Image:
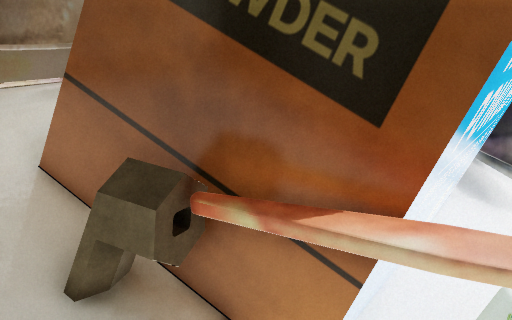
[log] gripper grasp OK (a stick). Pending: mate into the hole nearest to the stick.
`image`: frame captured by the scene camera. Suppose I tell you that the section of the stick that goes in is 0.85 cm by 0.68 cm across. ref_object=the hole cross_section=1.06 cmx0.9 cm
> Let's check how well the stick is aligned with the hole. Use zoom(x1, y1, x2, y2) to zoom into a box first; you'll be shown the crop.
zoom(140, 130, 270, 260)
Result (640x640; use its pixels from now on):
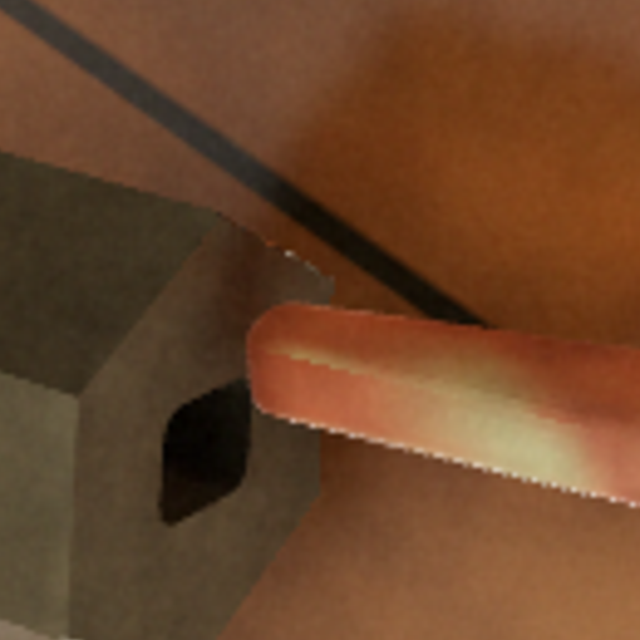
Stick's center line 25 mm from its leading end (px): (592, 417)
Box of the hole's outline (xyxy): [157, 370, 254, 533]
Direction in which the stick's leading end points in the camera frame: [-0.94, -0.15, 0.32]
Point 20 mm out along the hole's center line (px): (449, 529)
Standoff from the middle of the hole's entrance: 2.3 mm
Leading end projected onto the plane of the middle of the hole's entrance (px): (228, 345)

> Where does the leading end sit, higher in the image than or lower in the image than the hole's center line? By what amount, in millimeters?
Higher, 7.4 mm

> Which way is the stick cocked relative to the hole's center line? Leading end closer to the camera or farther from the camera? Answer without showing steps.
Closer

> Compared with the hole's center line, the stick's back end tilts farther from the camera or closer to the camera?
Farther

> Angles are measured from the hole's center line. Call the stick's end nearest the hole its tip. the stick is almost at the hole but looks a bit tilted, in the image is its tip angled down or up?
its tip is angled down.

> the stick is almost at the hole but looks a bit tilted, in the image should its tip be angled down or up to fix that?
its tip should be angled up.
